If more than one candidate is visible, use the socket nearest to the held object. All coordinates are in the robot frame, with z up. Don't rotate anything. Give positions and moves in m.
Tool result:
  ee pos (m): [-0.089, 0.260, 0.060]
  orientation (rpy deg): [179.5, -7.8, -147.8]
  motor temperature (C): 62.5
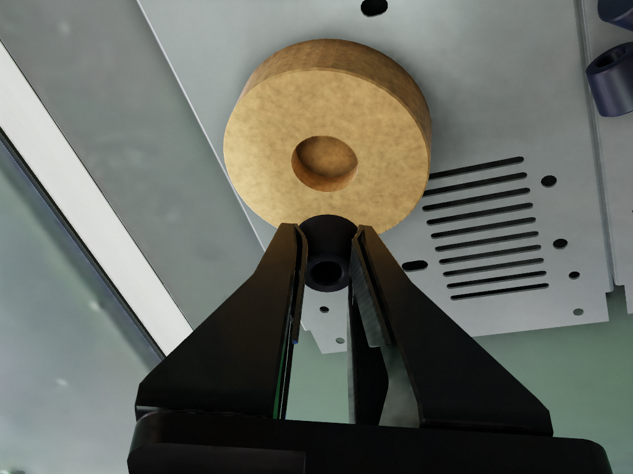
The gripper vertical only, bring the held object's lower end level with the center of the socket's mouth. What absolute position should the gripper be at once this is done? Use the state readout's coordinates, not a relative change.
[-0.089, 0.260, 0.032]
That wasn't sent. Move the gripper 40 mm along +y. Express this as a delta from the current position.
[0.000, 0.040, 0.000]
